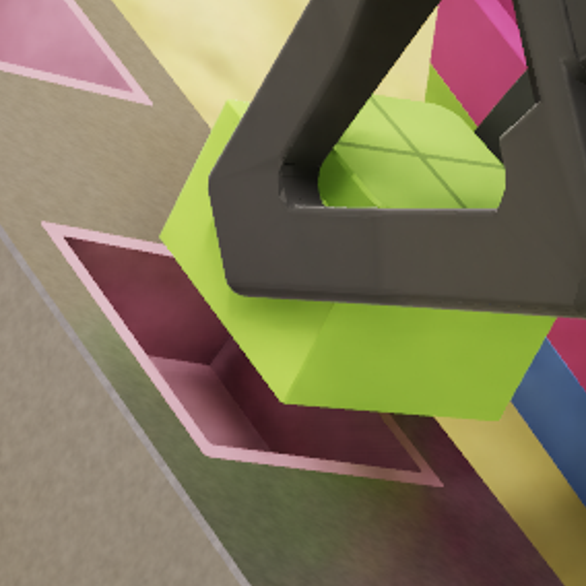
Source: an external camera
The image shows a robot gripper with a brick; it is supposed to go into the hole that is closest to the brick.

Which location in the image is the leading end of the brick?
(328, 328)
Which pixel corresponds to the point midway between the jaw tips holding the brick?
(336, 243)
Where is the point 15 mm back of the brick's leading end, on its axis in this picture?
(384, 222)
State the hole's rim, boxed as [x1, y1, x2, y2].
[61, 235, 423, 473]
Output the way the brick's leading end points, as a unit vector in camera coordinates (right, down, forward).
[-0.42, 0.81, 0.40]
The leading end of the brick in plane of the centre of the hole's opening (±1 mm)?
no
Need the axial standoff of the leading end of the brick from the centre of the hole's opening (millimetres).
6.0
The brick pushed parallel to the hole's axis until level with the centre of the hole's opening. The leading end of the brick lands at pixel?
(300, 367)
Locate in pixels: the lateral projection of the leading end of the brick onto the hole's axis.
(272, 315)
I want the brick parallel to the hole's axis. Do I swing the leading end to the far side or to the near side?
near side
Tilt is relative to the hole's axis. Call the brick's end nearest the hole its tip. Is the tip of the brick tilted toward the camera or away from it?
away
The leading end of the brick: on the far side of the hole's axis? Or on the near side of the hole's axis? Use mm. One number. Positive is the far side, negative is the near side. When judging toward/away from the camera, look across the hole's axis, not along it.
6.7
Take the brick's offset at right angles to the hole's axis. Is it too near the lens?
No
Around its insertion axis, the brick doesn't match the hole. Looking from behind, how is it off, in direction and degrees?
Clockwise by 5°
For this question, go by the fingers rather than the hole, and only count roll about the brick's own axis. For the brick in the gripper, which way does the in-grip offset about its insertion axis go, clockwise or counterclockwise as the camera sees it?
clockwise
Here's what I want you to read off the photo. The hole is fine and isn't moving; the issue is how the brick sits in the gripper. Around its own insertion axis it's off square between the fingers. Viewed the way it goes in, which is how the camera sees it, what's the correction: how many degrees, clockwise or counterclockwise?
5 degrees counterclockwise
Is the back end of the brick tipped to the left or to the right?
left
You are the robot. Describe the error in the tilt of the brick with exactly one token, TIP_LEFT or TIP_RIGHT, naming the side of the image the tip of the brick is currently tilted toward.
TIP_RIGHT
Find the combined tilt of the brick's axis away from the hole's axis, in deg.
8
